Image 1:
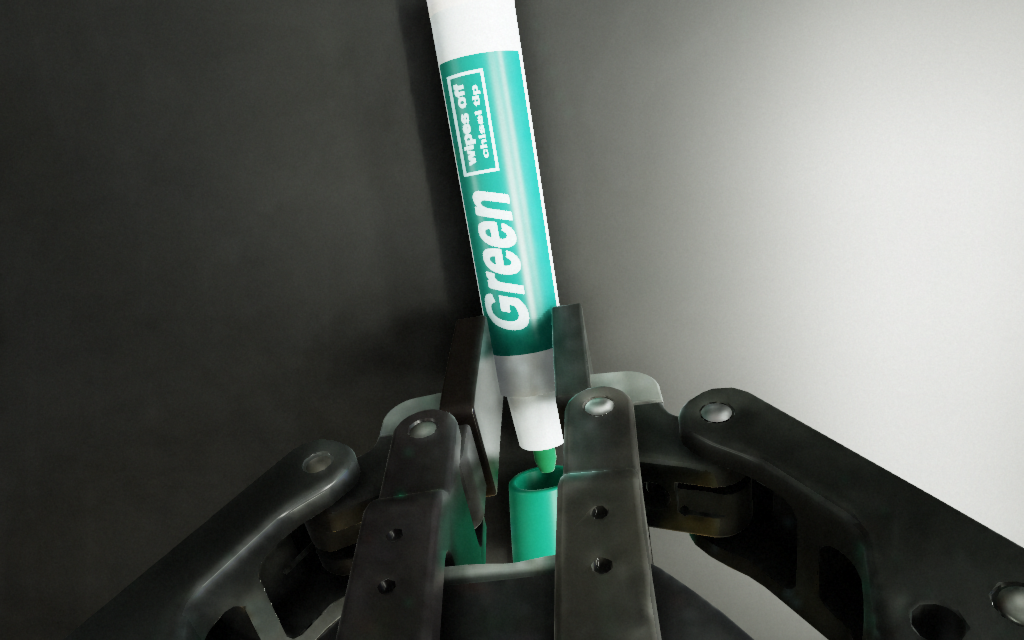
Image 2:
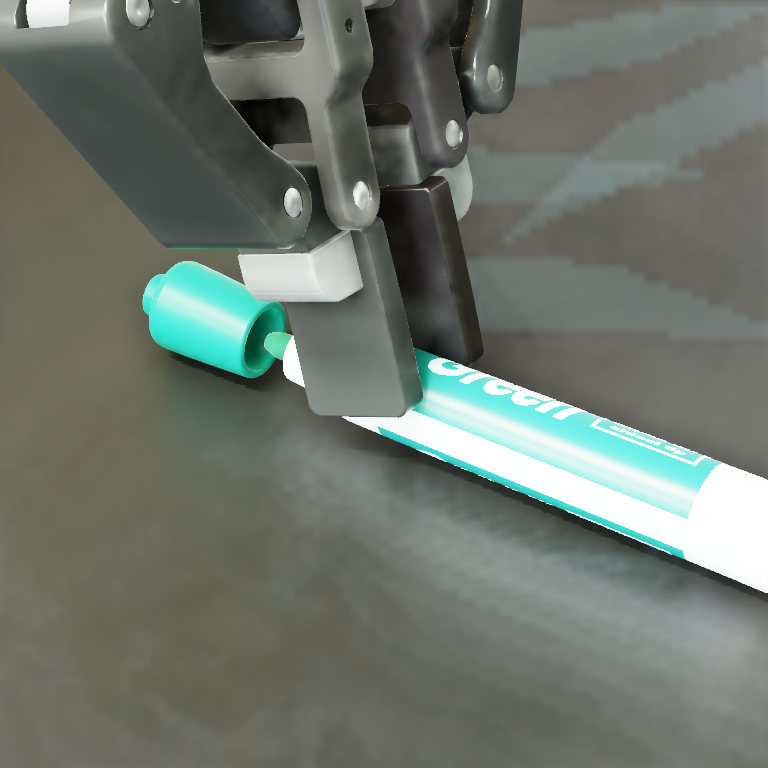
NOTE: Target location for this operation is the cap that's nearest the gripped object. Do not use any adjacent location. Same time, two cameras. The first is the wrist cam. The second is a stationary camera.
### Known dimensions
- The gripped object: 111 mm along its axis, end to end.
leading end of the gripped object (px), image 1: (547, 471)

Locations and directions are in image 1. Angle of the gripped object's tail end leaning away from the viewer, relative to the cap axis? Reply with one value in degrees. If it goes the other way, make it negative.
1

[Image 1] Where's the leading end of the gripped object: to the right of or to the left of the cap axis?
right

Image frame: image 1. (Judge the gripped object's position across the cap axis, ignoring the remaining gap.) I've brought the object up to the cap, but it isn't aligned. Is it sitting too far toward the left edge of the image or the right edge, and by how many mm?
The right edge, 1.7 mm

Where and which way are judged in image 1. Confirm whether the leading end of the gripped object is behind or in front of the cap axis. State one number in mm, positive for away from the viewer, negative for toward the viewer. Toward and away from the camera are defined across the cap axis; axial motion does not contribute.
-1.7
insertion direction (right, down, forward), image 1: [0.16, 0.97, 0.17]
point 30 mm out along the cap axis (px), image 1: (521, 358)
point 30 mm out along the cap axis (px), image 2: (393, 388)
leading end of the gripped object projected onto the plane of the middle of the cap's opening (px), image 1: (549, 480)
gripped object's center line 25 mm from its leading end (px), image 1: (530, 369)
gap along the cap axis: 2.3 mm
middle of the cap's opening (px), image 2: (263, 339)
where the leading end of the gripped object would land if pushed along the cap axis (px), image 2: (258, 336)
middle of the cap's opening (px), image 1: (541, 478)
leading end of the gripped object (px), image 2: (268, 340)
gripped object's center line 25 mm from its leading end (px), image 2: (376, 382)
